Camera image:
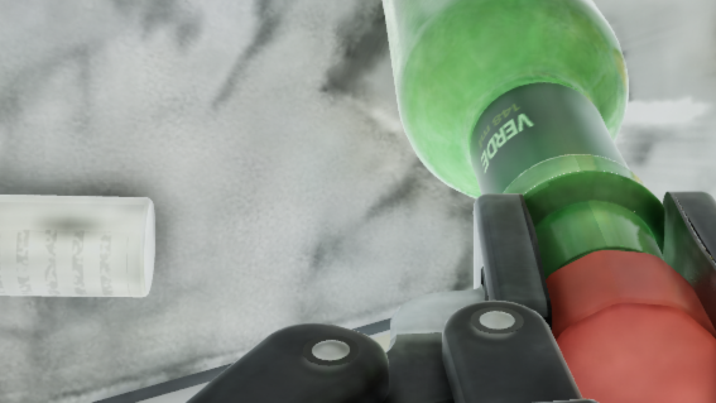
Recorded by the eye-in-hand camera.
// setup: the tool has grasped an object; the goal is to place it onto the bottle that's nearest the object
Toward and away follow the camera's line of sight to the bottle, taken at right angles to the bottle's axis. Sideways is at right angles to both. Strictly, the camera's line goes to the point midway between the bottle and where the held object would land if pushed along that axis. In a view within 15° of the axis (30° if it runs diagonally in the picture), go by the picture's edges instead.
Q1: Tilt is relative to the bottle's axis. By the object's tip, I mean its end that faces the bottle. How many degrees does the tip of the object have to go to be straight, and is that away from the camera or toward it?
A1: 5°, toward the camera
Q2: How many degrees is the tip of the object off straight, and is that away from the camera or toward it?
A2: 5°, away from the camera
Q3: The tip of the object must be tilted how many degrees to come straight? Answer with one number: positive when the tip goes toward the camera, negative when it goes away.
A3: +5°
